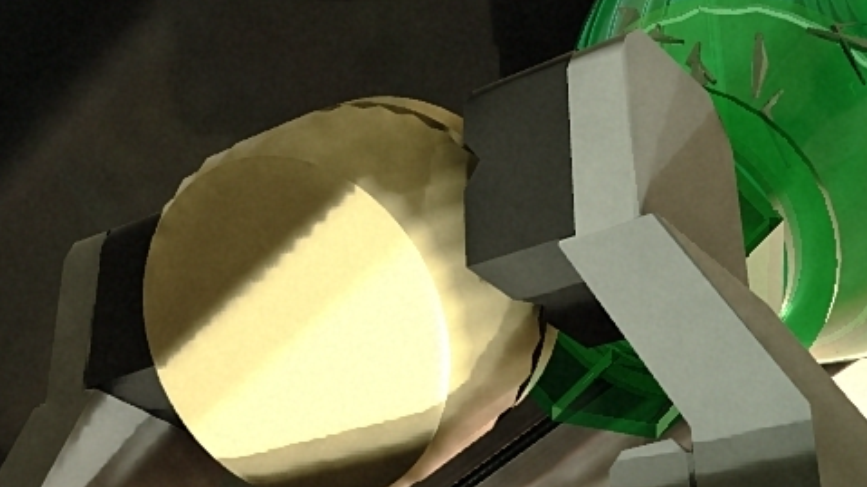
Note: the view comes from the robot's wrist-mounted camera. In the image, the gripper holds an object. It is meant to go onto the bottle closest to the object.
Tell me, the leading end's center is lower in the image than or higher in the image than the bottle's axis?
Higher

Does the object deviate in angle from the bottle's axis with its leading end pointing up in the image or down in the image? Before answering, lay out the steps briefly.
Leading end at (400, 269)
10 mm back along its center line: (341, 301)
If it were straight, that would be at (343, 306)
The difference has a component of 4.0 px up in the image
At about 11.48 px/mm, that's 4.0 / 11.48 = 0.3 mm
Its tail end leans asin(0.3 / 10) = 2° that way, so its leading end points down in the image
Final answer: Down

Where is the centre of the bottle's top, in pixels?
(602, 305)

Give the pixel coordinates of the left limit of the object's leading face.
(252, 239)

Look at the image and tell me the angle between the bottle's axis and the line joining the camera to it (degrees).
28

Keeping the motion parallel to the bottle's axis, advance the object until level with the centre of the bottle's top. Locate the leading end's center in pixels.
(449, 237)
